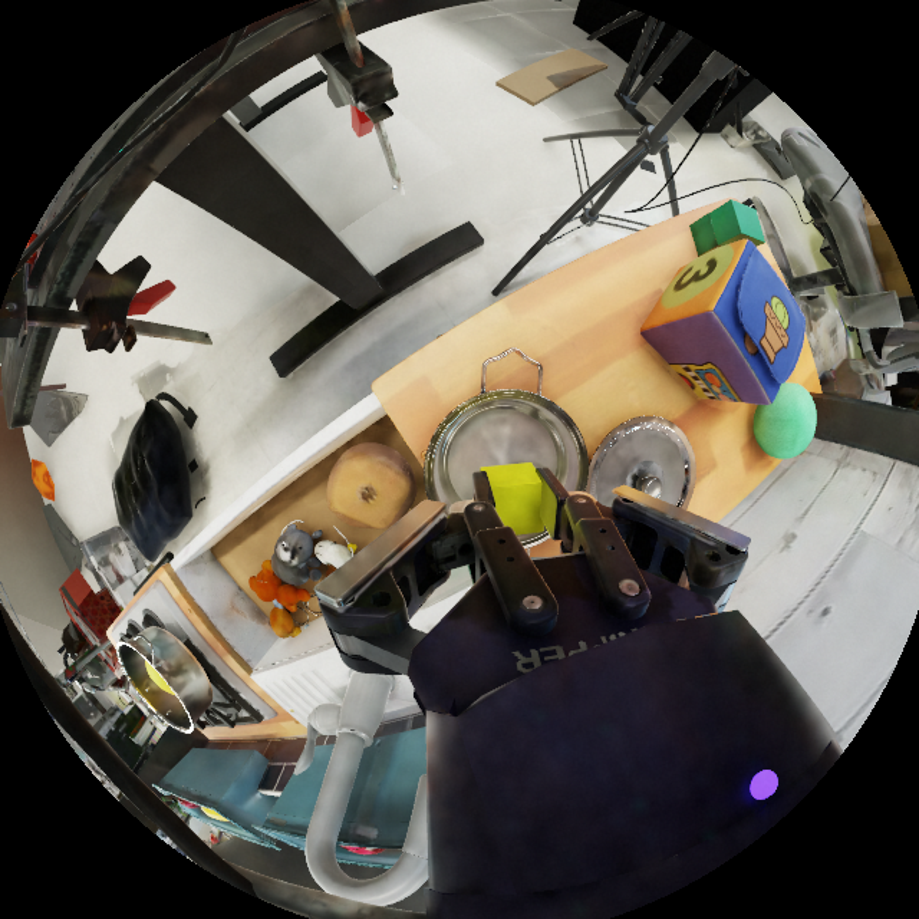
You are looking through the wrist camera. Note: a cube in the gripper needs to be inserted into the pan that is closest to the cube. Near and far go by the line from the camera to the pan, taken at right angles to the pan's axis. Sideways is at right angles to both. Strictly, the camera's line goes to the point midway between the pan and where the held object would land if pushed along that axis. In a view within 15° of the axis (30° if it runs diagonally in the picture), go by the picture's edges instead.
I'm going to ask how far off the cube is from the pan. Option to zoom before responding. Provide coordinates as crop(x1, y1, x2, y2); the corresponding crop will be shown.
crop(330, 310, 670, 650)
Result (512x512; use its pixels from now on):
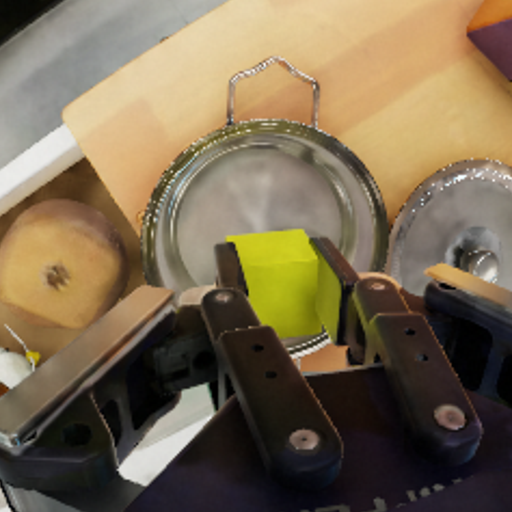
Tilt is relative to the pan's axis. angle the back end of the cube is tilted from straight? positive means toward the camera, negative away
-10°
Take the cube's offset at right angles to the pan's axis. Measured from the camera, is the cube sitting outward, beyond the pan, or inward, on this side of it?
Outward
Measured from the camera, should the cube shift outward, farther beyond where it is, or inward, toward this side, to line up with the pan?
Inward
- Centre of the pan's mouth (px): (268, 248)
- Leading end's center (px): (265, 267)
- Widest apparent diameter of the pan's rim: 243 px
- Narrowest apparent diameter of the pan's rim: 232 px
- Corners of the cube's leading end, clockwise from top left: (224, 235), (303, 227), (303, 296), (229, 304)
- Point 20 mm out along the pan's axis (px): (275, 261)
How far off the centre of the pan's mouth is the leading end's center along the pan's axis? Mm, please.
Hard to tell from this far: about 7 to 28 mm. A closer look would help.
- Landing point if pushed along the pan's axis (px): (262, 260)
